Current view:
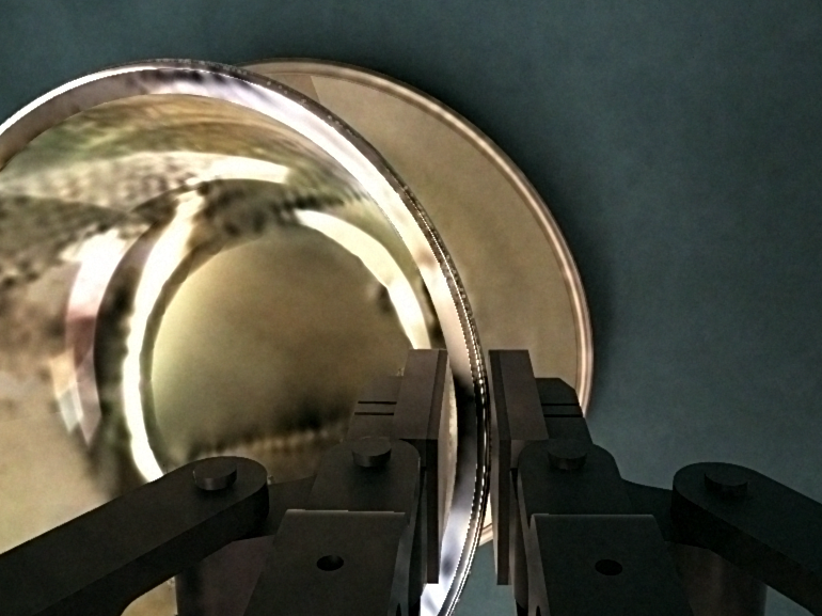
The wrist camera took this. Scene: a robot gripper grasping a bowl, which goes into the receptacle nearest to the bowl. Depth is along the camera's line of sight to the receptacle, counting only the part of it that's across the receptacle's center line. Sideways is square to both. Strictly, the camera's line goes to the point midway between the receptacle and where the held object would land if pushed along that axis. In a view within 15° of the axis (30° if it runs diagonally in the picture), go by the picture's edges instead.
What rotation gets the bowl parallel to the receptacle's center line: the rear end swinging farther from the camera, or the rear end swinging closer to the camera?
farther
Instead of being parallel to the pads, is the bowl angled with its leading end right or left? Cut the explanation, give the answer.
right
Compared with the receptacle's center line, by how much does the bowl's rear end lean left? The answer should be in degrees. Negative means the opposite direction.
16
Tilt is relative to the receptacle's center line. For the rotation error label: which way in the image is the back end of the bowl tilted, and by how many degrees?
Left, 16°
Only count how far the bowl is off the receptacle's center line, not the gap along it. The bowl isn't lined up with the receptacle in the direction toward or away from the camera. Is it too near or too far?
Too far
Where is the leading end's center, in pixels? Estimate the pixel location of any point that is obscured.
(273, 384)
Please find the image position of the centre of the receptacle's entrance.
(316, 337)
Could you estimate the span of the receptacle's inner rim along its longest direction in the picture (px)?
526 px
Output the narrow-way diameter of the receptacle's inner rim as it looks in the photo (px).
434 px
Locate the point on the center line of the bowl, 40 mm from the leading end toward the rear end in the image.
(160, 413)
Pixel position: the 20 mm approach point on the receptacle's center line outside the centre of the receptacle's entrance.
(279, 374)
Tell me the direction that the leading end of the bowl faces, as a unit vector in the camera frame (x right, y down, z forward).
[0.35, 0.00, 0.94]
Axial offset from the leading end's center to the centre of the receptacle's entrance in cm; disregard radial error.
2.27 cm
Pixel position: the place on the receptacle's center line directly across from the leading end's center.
(273, 380)
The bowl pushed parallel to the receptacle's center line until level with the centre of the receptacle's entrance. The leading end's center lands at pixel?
(315, 341)
